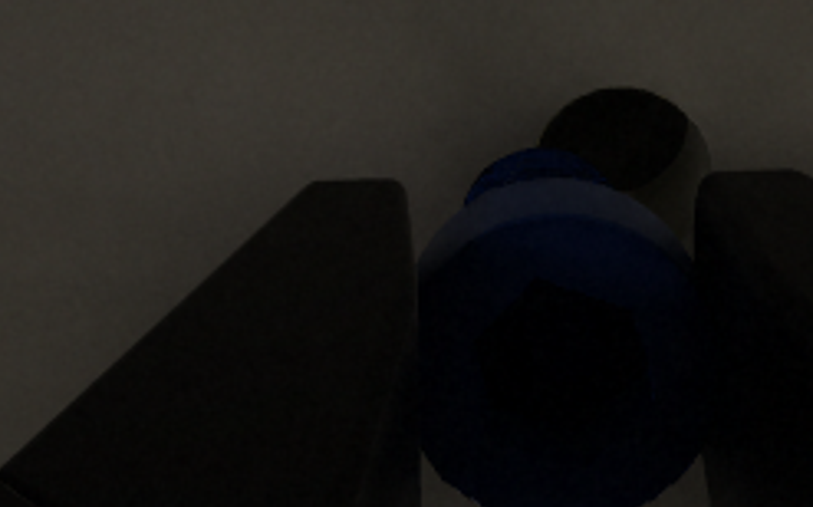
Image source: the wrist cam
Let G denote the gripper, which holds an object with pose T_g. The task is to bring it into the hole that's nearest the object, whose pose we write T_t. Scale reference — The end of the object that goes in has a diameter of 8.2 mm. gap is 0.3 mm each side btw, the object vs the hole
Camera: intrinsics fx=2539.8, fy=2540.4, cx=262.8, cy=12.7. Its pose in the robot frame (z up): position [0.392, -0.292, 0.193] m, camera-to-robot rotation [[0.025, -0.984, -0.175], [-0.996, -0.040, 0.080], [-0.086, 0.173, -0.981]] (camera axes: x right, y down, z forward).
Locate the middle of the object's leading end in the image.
(541, 224)
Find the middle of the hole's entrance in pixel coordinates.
(621, 175)
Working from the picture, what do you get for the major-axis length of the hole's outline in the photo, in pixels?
177
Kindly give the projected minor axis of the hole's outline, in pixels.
170
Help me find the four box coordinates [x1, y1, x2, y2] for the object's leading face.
[459, 144, 623, 304]
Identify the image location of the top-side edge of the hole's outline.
(623, 88)
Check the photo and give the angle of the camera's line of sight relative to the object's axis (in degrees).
12
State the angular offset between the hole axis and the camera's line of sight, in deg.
14
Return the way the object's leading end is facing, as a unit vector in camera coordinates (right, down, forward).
[0.08, -0.13, 0.99]
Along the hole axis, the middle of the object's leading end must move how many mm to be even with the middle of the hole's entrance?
Hard to tell from nearly end-on: roughly 0 to 7 mm. A look from the side would help.
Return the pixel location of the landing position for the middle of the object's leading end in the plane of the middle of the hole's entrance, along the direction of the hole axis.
(540, 214)
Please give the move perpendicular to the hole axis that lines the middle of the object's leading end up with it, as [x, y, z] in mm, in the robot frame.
[2.3, -4.0, 0.0]
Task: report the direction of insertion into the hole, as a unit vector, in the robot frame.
[0.00, 0.00, -1.00]
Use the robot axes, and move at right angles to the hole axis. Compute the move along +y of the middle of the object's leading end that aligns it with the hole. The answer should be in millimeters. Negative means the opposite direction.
-4.0
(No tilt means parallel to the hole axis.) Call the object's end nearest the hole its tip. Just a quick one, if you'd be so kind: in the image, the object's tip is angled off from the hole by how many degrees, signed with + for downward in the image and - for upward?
+3°
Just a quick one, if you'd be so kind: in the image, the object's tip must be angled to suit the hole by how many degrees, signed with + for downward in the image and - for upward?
-3°
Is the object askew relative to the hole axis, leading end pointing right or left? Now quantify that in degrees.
0°
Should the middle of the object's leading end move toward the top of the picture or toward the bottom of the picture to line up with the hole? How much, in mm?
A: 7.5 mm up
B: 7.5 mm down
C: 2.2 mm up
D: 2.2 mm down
C
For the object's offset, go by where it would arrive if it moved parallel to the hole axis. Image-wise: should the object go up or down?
Up
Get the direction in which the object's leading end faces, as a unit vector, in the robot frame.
[-0.05, 0.00, -1.00]
